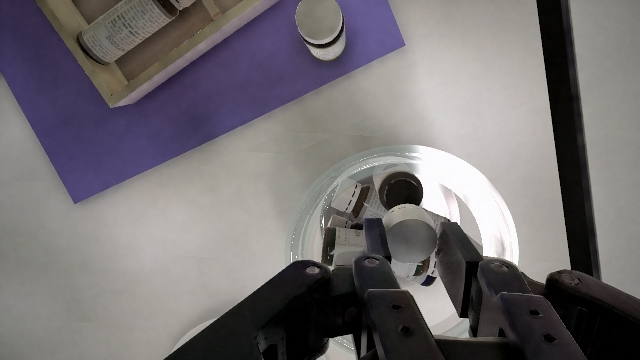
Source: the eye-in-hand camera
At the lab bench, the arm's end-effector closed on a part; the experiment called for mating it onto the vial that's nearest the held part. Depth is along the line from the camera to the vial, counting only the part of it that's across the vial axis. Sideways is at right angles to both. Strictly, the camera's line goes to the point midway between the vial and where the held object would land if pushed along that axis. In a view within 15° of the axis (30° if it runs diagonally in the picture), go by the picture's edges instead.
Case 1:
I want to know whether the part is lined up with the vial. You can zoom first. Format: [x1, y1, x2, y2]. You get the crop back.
[340, 150, 460, 270]
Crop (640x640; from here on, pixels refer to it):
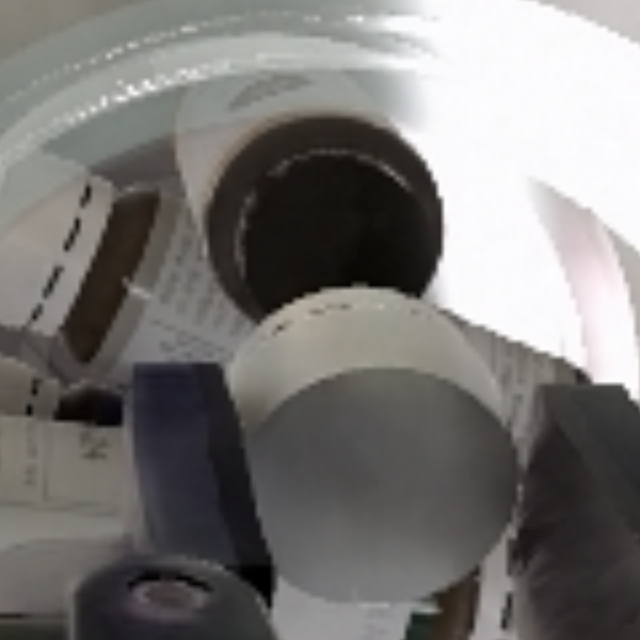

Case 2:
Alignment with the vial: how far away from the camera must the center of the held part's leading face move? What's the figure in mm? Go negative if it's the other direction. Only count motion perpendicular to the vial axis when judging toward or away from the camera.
-1.8

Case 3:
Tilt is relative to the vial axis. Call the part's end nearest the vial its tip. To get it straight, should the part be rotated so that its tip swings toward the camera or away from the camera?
Away from the camera

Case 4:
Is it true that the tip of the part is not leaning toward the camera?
No
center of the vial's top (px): x=337, y=253
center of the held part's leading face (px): x=351, y=400
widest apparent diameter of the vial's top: 194 px
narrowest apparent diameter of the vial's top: 182 px
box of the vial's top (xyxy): [243, 161, 432, 343]
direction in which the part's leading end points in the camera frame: [0.06, -0.40, 0.92]
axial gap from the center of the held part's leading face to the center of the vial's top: 35.5 mm
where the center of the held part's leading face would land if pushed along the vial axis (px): x=301, y=290
